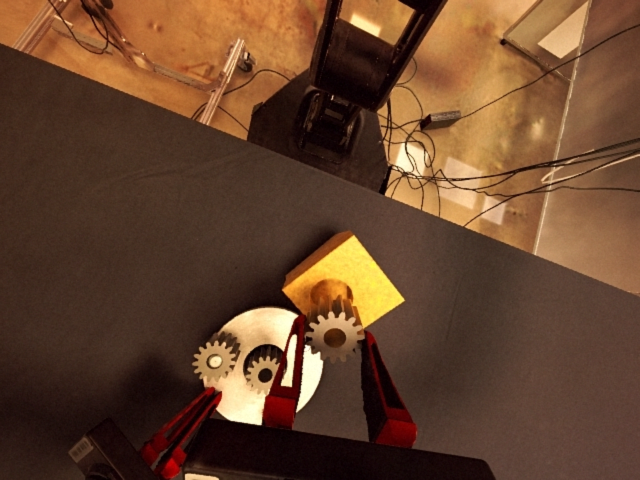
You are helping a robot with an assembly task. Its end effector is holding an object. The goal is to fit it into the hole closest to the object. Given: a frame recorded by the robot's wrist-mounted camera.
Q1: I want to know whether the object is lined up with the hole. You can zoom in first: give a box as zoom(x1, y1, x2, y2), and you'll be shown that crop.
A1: zoom(270, 250, 390, 370)
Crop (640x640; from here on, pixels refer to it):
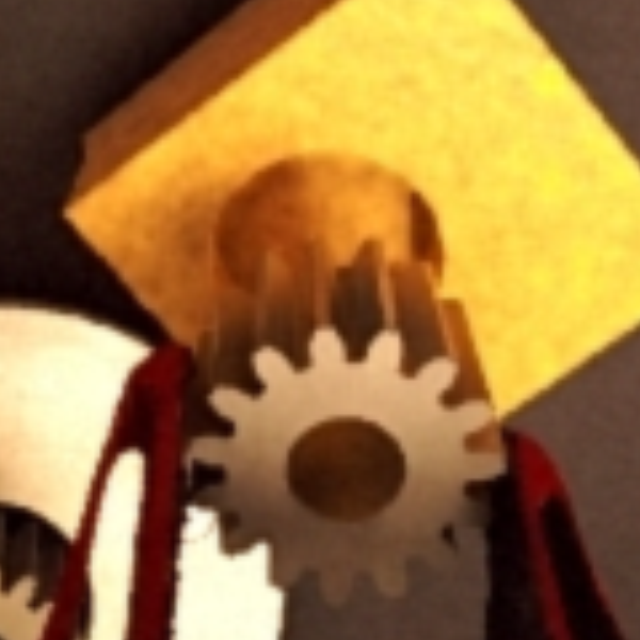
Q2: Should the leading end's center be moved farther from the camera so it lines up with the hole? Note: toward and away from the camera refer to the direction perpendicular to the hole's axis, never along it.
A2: Yes
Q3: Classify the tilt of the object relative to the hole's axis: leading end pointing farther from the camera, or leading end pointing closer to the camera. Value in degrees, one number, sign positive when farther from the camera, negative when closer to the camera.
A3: -0.7
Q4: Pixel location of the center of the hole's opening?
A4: [326, 261]
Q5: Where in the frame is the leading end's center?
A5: [336, 358]
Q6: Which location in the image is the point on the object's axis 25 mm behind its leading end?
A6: [345, 468]
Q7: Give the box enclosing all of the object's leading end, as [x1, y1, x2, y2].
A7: [199, 232, 475, 478]
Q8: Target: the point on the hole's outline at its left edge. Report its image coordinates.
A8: [208, 270]
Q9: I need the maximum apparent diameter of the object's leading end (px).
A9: 277 px
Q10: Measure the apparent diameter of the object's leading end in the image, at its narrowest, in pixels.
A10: 245 px
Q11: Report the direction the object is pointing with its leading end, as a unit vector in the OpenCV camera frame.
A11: [0.01, -0.22, 0.98]
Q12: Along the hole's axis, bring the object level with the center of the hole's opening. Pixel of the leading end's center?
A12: [326, 248]
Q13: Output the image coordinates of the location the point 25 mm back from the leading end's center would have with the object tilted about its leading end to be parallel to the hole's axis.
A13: [345, 466]
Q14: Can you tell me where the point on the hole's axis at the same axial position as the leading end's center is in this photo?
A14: [335, 374]
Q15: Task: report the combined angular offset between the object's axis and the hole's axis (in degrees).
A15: 0.7°
